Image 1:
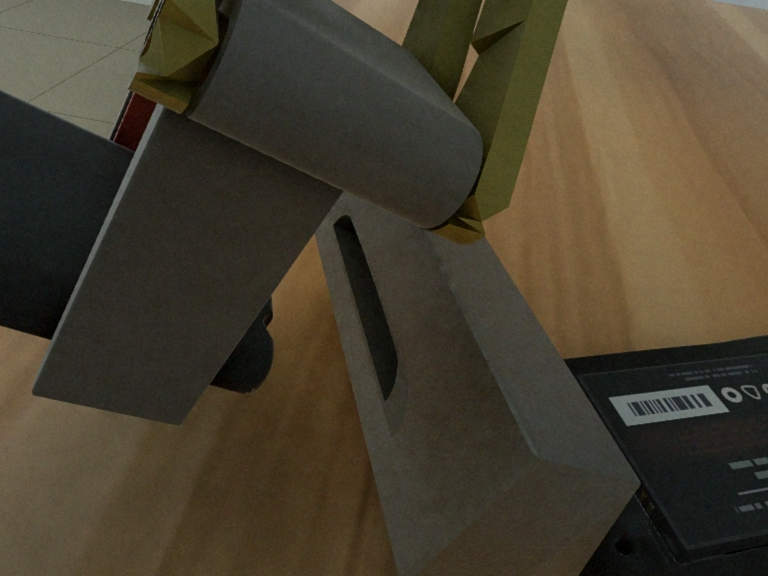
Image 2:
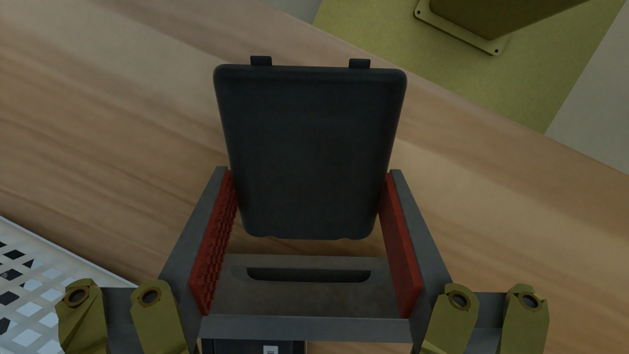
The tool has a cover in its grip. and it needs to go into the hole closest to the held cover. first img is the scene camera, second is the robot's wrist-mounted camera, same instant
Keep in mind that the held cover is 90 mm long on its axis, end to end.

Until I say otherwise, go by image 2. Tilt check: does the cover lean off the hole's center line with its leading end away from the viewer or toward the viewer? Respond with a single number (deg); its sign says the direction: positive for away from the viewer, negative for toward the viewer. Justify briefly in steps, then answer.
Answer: If it were straight, the cover would be seen about 41° from end-on
It's seen about 37° from end-on
Its back end leans 41 - 37 = 4° toward the viewer, so its leading end points away from the viewer
Answer: 4

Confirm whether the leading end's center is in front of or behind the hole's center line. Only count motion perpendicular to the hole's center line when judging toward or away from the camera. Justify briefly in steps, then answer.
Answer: Image 2: leading end at (307, 236), hole at (308, 275)
Image 1: leading end at (267, 285), hole at (362, 286)
Let g be the gap along the axis, d the offset away from image 2's camera, and s the offset to the right in image 2
s ≈ -0.8 mm
In image 2 it looks 18.7 mm out along the axis: 0.56 g + 0.83 d = 18.7
In image 1 it looks 20.8 mm out along the axis: 0.89 g + 0.23 d + 0.4 s = 20.8
Solving: g = 21.7 mm, d = 7.9 mm
Answer: behind
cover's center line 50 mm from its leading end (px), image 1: (30, 192)
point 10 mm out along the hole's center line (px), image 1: (327, 273)
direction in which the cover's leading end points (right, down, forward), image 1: [0.79, 0.35, 0.51]
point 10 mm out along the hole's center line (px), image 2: (308, 263)
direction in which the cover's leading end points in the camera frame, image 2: [-0.02, 0.74, 0.67]
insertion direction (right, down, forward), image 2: [-0.02, 0.78, 0.63]
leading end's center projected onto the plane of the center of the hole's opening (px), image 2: (307, 263)
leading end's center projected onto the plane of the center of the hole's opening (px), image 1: (347, 312)
